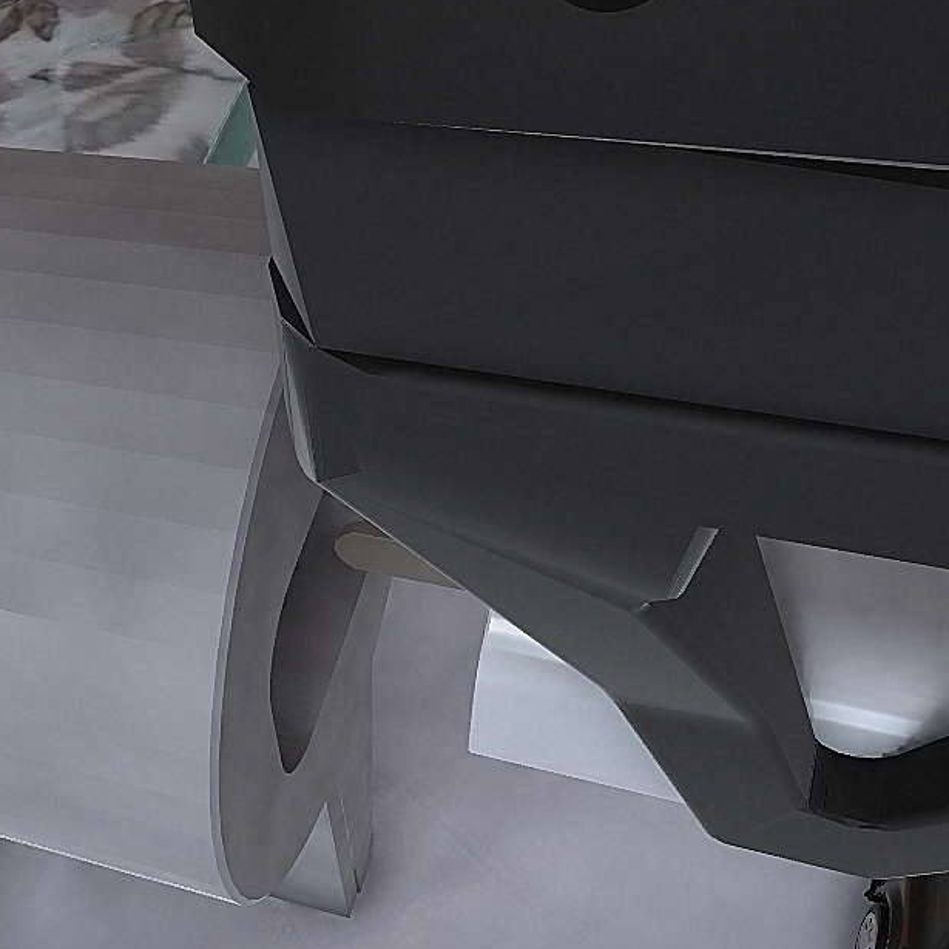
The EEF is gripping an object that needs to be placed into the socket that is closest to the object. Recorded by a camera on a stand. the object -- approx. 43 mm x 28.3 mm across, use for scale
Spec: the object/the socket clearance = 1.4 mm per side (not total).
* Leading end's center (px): (353, 489)
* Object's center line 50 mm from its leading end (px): (917, 590)
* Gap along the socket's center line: 2.8 mm
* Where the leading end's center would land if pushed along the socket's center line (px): (325, 484)
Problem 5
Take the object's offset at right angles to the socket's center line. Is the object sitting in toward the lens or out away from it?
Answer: in
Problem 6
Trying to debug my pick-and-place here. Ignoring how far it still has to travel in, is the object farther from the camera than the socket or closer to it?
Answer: Closer
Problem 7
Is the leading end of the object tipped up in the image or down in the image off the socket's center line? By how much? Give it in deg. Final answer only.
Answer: Up, 1°
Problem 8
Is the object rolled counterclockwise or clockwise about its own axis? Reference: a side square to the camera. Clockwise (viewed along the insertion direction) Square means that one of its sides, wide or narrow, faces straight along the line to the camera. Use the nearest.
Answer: Clockwise
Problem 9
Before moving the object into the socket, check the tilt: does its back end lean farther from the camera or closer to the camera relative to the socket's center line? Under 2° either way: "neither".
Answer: neither
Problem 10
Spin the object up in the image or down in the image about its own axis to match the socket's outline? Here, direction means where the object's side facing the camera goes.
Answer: Up
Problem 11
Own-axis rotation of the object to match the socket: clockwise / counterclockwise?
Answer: Clockwise
